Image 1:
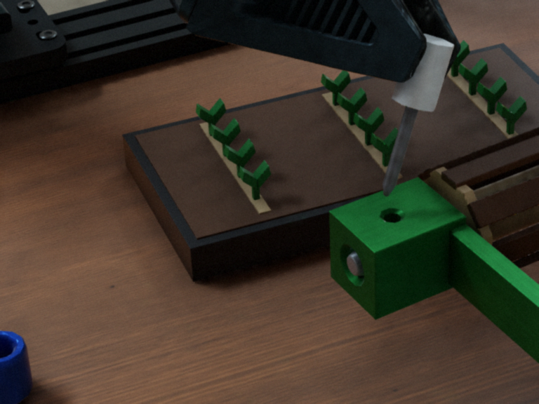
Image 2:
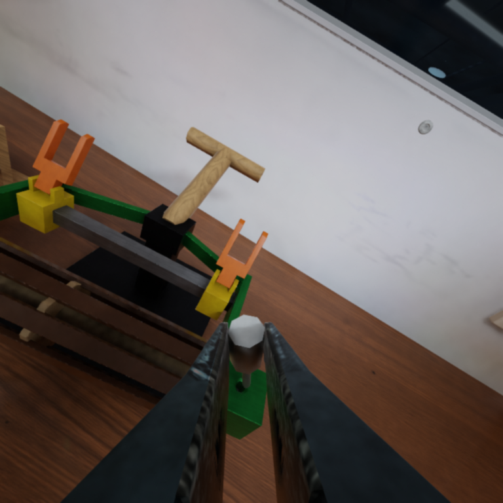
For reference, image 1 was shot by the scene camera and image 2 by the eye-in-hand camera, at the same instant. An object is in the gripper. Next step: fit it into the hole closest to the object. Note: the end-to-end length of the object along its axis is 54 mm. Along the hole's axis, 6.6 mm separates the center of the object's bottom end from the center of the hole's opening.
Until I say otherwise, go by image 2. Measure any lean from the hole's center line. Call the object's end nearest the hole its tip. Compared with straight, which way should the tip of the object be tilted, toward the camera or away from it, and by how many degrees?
Toward the camera, 19.2°

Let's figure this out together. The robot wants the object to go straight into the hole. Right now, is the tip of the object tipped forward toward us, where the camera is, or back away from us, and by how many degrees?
Back away from us, 19.2 degrees.

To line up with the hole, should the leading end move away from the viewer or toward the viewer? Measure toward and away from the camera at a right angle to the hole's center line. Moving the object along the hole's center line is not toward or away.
away

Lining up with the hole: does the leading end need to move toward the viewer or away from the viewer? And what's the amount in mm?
away, 1.9 mm

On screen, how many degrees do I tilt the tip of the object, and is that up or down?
16.5°, up

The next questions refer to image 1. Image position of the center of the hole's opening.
(392, 215)

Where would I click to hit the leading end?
(385, 195)

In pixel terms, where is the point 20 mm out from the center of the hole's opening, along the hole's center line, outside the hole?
(392, 165)

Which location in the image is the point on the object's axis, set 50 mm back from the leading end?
(429, 51)

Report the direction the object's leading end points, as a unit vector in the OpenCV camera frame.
[-0.26, 0.93, 0.28]

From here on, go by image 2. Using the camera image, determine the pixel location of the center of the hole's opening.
(241, 385)

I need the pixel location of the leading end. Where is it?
(246, 386)

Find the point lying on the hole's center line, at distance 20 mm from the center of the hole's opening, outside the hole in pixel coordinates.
(257, 370)

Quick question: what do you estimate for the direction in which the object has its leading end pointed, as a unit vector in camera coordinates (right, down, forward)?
[-0.01, 0.78, 0.62]

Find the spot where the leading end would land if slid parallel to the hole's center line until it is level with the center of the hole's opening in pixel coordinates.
(241, 391)

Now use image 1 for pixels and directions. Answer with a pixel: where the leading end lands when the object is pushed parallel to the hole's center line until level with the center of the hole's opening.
(385, 212)

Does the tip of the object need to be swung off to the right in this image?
Yes.

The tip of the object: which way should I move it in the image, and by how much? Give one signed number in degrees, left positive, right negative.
-16.1°
